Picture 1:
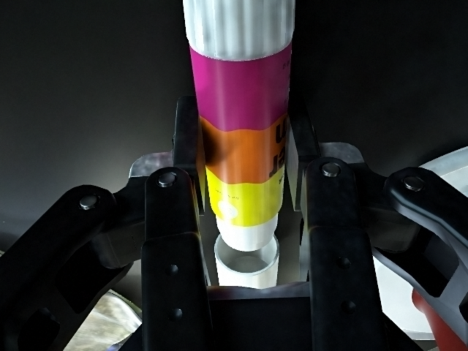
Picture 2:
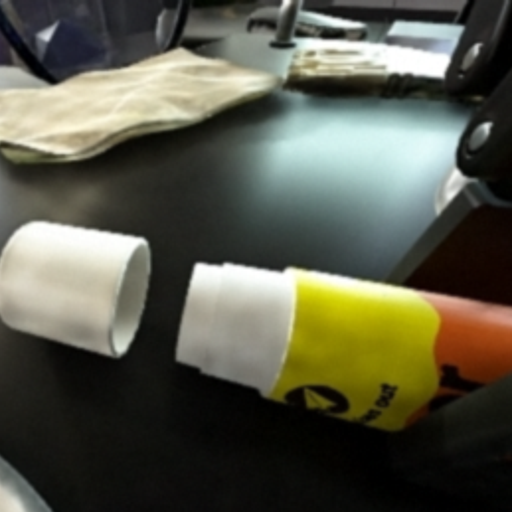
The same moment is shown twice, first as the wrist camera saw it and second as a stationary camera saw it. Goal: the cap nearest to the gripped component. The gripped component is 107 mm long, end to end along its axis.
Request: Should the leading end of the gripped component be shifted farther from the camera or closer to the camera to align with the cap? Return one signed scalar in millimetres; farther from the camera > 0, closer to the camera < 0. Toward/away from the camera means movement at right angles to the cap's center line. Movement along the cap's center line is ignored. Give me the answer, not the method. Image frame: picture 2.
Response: +0.4

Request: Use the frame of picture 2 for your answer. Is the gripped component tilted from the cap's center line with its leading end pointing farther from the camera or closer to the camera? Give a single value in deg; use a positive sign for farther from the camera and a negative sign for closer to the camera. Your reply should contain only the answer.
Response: -1

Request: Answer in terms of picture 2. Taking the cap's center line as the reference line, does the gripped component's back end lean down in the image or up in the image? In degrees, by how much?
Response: 0 degrees
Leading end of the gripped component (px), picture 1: (247, 229)
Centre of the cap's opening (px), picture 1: (246, 246)
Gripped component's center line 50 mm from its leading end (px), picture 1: (244, 141)
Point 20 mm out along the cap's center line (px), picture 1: (246, 219)
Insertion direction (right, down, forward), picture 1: [0.04, 0.71, 0.70]
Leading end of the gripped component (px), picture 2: (185, 311)
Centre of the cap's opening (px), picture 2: (133, 298)
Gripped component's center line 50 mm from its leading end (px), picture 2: (425, 364)
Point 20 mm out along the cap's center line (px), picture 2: (212, 316)
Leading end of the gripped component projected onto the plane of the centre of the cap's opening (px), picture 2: (132, 299)
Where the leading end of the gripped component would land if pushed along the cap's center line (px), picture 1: (247, 247)

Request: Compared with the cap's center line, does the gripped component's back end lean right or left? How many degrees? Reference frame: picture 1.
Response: 0 degrees
